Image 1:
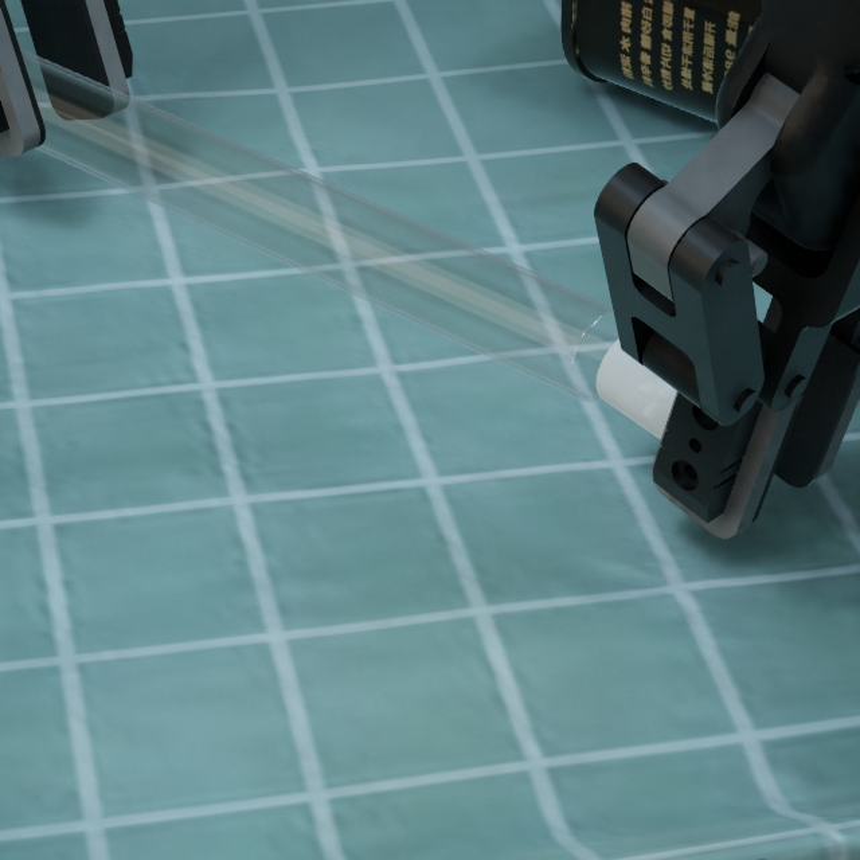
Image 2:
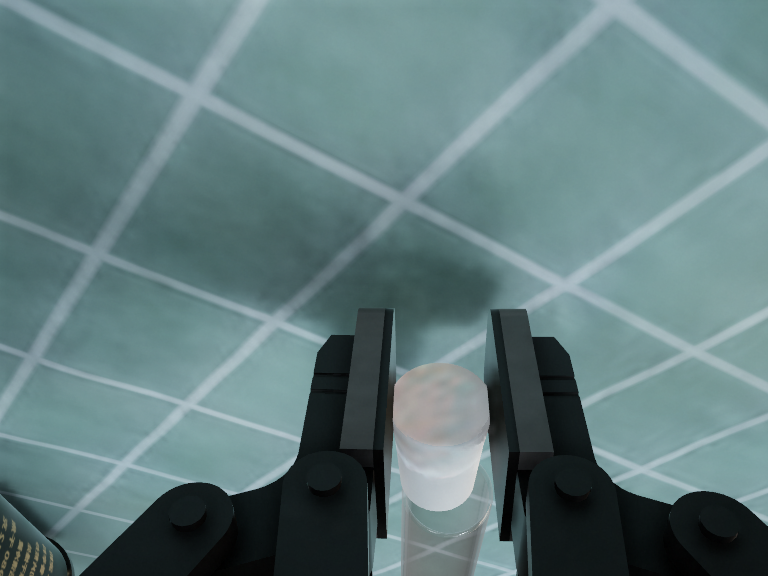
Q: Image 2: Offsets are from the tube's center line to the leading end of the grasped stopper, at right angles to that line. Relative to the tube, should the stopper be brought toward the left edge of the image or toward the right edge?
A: It should be brought toward the right edge.
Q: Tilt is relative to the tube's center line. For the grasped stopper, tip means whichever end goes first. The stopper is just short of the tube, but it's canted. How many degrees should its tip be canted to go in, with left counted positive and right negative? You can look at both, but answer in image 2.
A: +2°
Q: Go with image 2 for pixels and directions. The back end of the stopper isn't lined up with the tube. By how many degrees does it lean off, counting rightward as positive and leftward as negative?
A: -2°
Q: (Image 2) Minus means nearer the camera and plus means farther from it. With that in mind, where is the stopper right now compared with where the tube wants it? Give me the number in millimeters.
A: +1.5 mm
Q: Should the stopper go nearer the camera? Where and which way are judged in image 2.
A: Yes
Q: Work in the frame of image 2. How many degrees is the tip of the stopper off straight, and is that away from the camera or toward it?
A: 7°, toward the camera
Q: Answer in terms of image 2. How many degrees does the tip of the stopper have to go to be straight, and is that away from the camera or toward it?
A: 7°, away from the camera
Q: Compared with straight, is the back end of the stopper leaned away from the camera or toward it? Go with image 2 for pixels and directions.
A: Away from the camera
